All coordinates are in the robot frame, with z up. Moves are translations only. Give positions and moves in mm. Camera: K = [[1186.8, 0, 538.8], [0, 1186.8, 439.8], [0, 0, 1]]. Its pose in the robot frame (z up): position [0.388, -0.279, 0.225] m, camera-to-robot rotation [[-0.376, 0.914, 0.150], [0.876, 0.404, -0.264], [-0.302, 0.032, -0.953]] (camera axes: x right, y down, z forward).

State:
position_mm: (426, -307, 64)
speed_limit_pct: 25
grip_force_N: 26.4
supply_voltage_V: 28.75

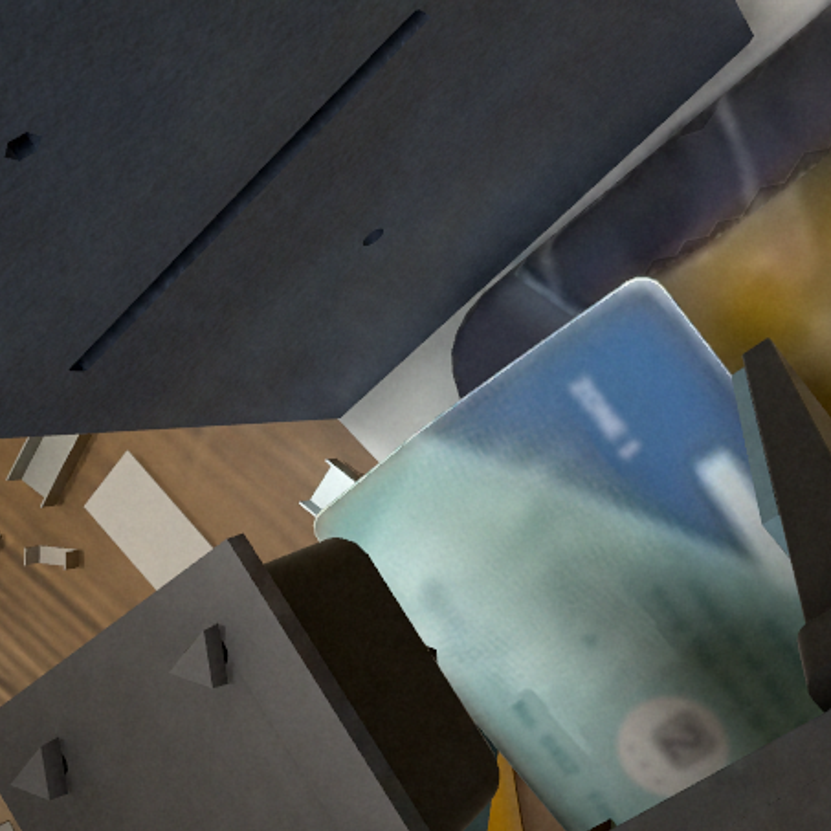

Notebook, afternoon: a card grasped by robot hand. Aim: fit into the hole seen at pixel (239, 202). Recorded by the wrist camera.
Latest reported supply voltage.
28.75 V
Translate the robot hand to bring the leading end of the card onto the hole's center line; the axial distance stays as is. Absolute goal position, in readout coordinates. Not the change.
(427, -307, 86)
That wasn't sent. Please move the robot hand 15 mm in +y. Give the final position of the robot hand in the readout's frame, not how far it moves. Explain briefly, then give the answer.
Now at (426, -307, 64)
Move by (0, 15, 0)
x: 426 + 0 = 426
y: -307 + 15 = -292
z: 64 + 0 = 64
=> (426, -292, 64)
